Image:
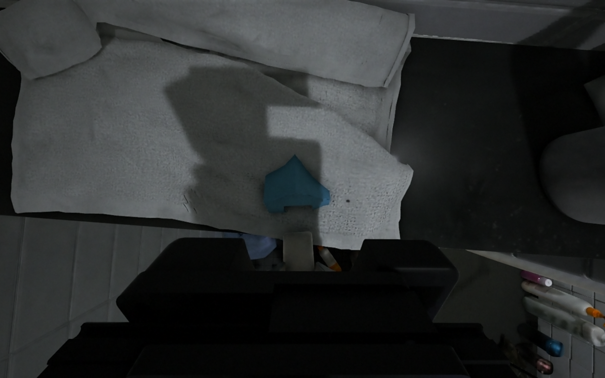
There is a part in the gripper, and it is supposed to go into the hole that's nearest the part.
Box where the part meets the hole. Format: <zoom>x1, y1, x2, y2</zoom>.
<zoom>260, 190, 360, 290</zoom>
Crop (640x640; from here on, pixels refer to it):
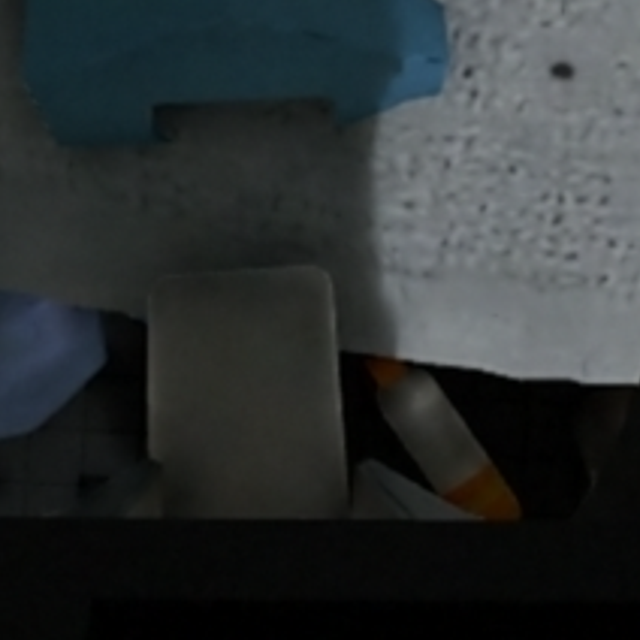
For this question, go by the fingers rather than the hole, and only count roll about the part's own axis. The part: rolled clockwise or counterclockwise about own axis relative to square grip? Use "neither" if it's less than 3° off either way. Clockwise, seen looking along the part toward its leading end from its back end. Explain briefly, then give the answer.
Across its leading end, its midline runs from (157, 285) to (327, 271)
Square in the fingers, that would run from (156, 282) to (327, 274)
So it's rolled about 6° counterclockwise
Final answer: Counterclockwise
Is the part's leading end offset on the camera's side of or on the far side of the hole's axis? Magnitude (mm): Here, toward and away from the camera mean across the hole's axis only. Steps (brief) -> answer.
Leading end at (241, 278), hole at (241, 120)
Gap along the axis ≈ 21.7 mm
Pushed straight in, it lands at (238, 136)
Its miss has a component of 15.6 px away from the camera
Scale that way ≈ 2.47 px/mm
Offset = 15.6 / 2.47 = 6.3 mm
Final answer: Far side, 6.3 mm
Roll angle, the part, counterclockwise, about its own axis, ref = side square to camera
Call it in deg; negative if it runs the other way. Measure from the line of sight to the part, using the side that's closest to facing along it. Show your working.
Across its leading end, its midline runs from (157, 285) to (327, 271)
Square to the camera, that would run from (156, 282) to (327, 273)
So it's rolled about 6° counterclockwise
Final answer: 6
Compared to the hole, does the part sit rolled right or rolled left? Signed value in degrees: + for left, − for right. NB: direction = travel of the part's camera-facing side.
3
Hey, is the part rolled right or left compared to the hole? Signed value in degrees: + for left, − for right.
3
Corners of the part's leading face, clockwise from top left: (149, 272), (324, 258), (328, 284), (164, 297)
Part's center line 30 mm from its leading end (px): (251, 505)
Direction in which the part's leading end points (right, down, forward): [-0.06, -0.86, 0.50]
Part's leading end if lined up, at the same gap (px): (245, 266)
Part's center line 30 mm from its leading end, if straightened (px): (247, 506)
